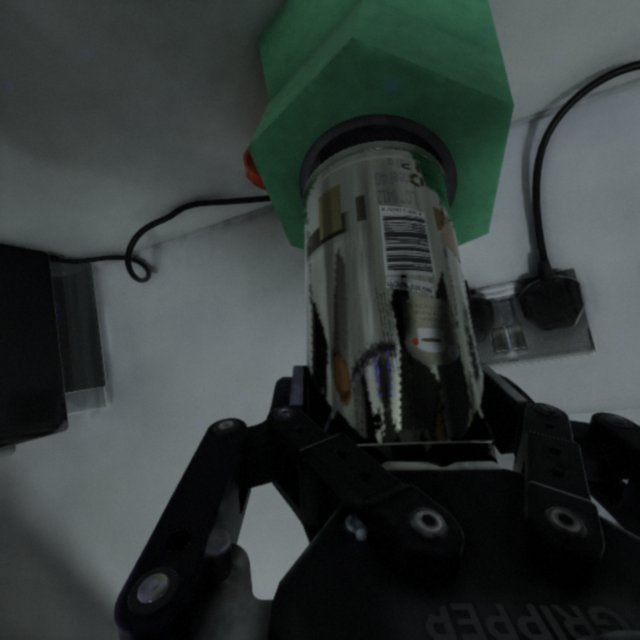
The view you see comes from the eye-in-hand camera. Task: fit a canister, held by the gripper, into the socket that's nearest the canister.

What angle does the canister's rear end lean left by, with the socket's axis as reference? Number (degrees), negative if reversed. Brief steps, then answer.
Leading end at (372, 199)
50 mm back along its center line: (380, 283)
If it were straight, that would be at (362, 271)
The difference has a component of 20.0 px right
At about 2.15 px/mm, that's 20.0 / 2.15 = 9.3 mm
Its rear end leans asin(9.3 / 50) = 11° that way, so its leading end points left
=> -11

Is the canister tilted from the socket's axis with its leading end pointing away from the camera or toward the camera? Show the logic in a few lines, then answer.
If it were straight, the canister would be seen about 39° from end-on
It's seen about 50° from end-on
Its rear end leans 50 - 39 = 11° away from the camera, so its leading end points toward the camera
=> Toward

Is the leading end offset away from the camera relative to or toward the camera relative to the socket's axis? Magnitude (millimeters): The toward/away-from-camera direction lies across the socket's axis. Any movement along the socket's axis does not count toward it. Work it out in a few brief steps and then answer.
Leading end at (372, 199), socket at (374, 193)
Gap along the axis ≈ 14.7 mm
Pushed straight in, it lands at (374, 181)
Its miss has a component of 11.7 px toward the camera
Scale that way ≈ 1.52 px/mm
Offset = 11.7 / 1.52 = 7.7 mm
=> Toward, 7.7 mm

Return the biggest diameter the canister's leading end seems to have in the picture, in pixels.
145 px

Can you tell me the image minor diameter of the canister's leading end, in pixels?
97 px

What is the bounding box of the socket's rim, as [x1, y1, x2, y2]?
[307, 125, 446, 242]

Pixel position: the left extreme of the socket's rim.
(307, 187)

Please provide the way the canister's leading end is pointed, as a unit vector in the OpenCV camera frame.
[-0.03, -0.93, 0.36]

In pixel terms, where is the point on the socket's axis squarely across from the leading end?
(372, 211)
